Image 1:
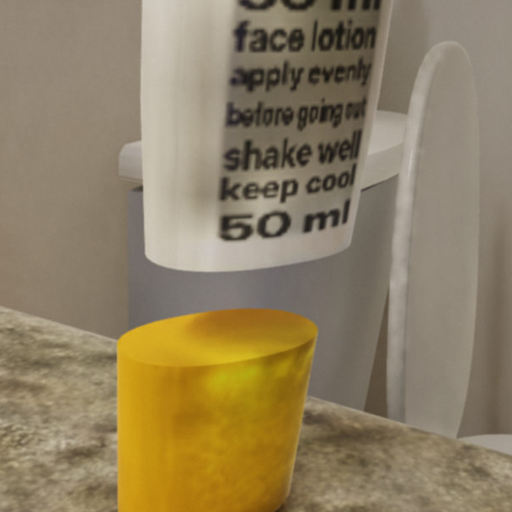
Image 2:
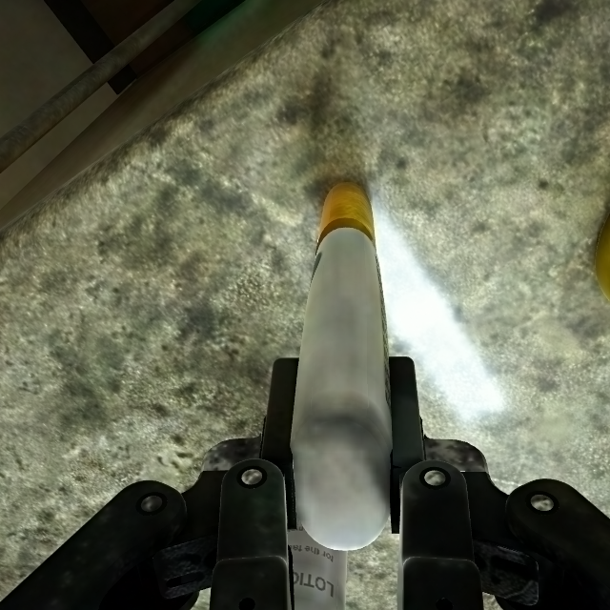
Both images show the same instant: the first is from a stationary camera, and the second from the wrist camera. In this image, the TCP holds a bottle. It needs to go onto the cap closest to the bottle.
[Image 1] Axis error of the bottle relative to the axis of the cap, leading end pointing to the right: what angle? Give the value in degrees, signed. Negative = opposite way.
+0.7

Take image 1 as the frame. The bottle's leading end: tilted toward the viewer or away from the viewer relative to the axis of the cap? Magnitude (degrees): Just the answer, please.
Away, 0.5°

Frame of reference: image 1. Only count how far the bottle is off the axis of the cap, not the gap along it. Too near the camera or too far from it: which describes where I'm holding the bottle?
Too far from it.

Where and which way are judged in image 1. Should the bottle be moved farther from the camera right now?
No
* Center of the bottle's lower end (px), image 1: [250, 246]
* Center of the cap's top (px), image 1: [220, 335]
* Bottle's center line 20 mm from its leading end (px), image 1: [260, 128]
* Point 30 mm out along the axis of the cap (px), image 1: [235, 165]
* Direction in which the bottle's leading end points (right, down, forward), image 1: [-0.02, 0.93, 0.36]
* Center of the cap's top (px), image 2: [346, 273]
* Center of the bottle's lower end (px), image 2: [347, 285]
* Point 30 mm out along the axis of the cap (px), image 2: [344, 322]
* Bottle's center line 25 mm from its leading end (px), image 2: [346, 332]
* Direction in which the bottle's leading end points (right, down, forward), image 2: [0.06, -0.53, 0.85]
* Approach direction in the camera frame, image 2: [0.06, -0.51, 0.86]
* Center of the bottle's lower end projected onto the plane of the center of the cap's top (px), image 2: [348, 261]
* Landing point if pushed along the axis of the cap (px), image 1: [242, 332]

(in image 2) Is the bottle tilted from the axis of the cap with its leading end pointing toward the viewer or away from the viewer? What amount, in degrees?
Toward, 0.9°

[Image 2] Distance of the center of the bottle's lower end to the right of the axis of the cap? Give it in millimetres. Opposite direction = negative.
+0.4

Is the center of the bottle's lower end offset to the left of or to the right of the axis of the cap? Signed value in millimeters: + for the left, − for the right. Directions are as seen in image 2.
-0.4
